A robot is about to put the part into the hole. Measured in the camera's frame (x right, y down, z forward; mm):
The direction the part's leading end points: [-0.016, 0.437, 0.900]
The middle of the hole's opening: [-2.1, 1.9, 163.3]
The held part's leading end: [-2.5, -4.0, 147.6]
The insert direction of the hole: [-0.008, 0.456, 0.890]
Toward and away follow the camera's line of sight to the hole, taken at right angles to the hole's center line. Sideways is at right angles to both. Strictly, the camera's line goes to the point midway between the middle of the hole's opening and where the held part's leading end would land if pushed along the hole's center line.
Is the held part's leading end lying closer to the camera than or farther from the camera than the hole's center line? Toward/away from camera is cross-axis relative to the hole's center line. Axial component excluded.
Closer
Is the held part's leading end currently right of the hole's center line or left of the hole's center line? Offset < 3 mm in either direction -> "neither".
neither
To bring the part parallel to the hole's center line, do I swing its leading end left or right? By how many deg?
0°
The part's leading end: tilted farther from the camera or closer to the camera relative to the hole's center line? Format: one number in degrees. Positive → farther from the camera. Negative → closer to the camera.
1
